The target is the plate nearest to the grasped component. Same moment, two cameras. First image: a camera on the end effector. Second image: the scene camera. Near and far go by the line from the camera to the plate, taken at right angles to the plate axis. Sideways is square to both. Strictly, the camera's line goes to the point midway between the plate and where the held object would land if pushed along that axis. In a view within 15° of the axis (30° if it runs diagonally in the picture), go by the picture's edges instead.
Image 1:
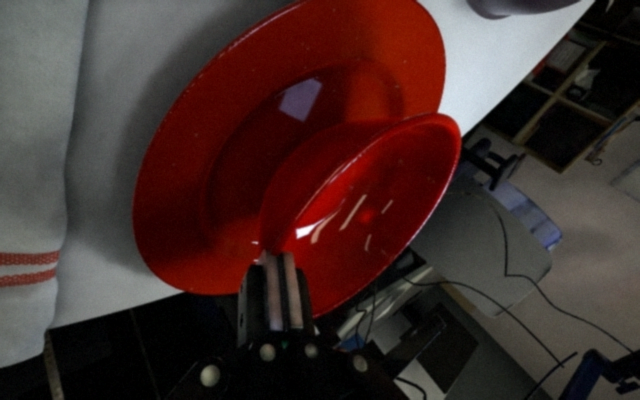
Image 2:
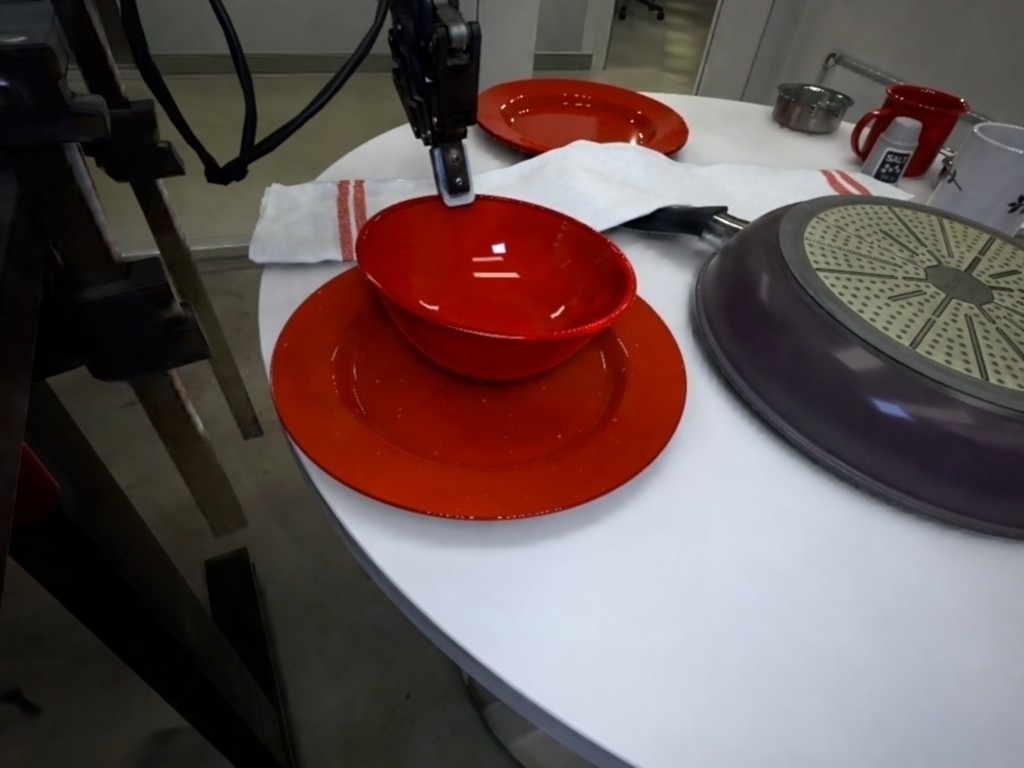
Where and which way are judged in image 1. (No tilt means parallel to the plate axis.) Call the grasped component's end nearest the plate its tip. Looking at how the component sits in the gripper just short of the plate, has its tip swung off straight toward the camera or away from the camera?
Its tip has swung 4° away from the camera.
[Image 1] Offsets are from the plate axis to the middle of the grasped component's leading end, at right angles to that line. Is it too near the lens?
Yes
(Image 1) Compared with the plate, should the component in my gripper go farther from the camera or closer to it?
It should go farther from the camera.
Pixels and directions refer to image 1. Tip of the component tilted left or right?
Left
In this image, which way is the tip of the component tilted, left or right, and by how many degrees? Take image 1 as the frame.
Left, 4 degrees
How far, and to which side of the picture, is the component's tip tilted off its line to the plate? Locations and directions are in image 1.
4° to the left
